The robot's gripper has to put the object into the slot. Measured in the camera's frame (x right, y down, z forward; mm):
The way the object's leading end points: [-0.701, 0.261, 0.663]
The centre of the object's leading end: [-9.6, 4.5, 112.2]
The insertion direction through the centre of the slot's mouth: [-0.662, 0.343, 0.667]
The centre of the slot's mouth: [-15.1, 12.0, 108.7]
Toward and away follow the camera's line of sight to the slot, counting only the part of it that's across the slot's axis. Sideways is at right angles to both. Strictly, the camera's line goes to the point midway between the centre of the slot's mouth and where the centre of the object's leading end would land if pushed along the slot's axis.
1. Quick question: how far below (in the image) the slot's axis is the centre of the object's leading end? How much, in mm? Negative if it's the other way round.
-4
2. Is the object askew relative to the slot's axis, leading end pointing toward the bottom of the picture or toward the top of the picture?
up
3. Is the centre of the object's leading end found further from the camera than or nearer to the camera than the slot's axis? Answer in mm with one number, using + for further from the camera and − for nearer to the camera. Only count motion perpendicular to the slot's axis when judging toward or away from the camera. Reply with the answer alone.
8
